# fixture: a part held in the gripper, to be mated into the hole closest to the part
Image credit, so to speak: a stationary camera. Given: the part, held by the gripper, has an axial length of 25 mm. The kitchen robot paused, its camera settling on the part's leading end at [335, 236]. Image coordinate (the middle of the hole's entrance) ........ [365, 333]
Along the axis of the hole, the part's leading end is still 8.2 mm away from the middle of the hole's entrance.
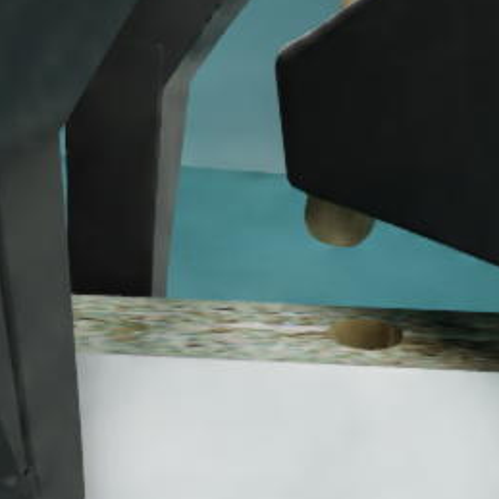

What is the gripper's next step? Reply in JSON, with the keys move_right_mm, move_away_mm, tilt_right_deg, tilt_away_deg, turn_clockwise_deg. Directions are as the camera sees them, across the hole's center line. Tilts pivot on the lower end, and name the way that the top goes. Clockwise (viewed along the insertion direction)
{"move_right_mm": 3.7, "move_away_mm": -7.3, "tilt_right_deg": -10, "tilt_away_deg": 6, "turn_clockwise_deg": 0}
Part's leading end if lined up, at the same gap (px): [369, 259]
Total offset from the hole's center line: 8.2 mm
